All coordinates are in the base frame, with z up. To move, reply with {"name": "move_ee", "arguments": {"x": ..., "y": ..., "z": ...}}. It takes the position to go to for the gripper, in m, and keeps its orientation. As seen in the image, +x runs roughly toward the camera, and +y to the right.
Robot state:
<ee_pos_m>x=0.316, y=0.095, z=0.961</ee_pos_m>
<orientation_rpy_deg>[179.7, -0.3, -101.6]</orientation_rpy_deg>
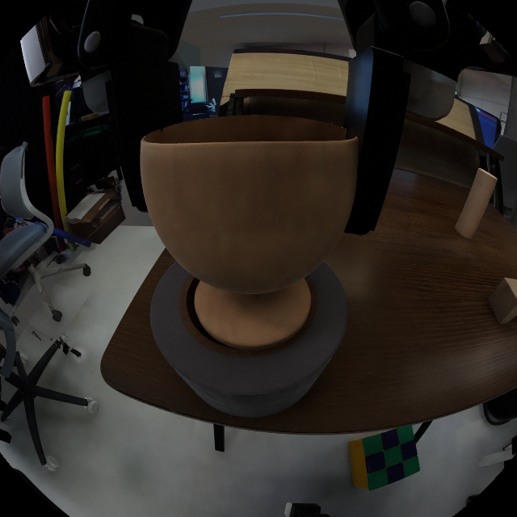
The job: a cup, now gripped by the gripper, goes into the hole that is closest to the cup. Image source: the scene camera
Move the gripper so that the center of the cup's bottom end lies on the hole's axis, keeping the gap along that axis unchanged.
{"name": "move_ee", "arguments": {"x": 0.312, "y": 0.093, "z": 0.961}}

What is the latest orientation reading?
[179.7, -0.3, -101.6]

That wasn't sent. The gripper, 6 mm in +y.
{"name": "move_ee", "arguments": {"x": 0.316, "y": 0.101, "z": 0.961}}
